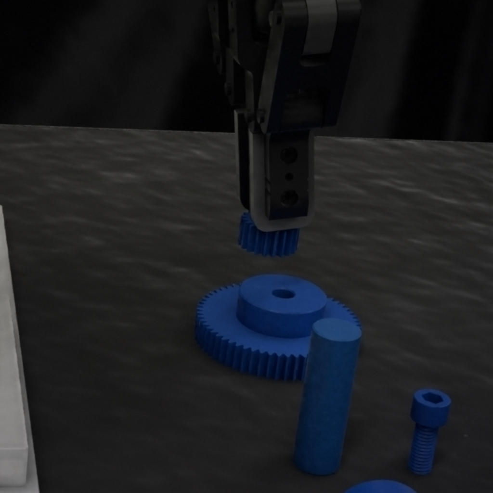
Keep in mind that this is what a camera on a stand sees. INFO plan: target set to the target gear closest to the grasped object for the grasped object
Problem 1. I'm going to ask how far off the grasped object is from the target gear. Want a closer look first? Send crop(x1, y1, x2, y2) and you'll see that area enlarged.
crop(130, 170, 350, 390)
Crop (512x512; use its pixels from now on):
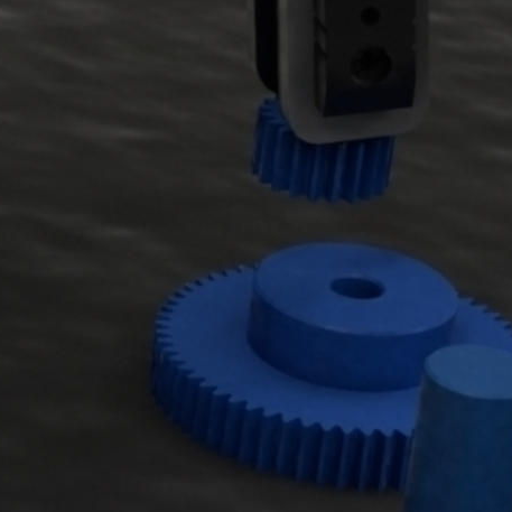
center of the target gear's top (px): (356, 286)
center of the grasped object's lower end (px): (319, 176)
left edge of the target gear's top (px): (253, 271)
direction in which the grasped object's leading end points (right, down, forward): [-0.12, 0.92, 0.38]
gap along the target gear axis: 16.9 mm
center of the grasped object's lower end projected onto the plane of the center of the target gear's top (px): (306, 273)
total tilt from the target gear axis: 0.9°
